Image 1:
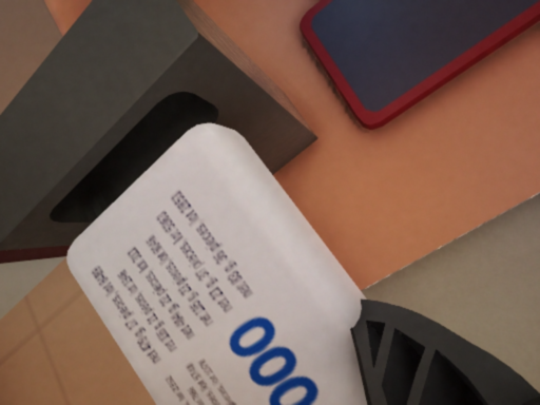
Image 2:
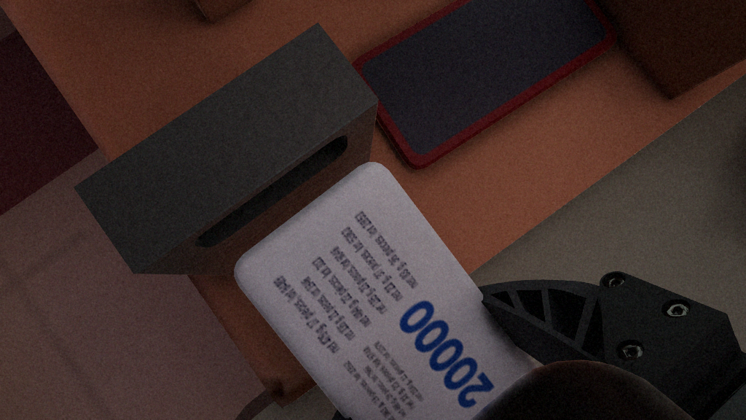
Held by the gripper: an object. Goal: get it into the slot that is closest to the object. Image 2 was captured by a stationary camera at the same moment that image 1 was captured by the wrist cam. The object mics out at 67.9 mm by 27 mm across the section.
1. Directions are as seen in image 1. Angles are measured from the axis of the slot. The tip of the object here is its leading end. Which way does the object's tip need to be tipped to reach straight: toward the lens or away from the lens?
Away from the lens, by 7°.
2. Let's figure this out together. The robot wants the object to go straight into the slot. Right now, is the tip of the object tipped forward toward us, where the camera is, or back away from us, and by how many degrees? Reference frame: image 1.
Forward toward us, 7 degrees.
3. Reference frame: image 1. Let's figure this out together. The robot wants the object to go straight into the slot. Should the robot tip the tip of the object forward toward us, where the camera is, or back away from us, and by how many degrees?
Back away from us, 7 degrees.
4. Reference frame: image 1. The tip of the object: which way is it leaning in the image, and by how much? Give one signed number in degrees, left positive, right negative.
6°
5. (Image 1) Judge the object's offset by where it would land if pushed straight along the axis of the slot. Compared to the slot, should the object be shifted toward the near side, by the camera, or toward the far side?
Toward the far side, 7.9 mm.
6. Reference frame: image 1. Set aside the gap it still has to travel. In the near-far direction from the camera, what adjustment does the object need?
Move it farther from the camera.
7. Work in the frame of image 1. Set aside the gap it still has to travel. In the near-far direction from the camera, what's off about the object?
It's too near the camera.
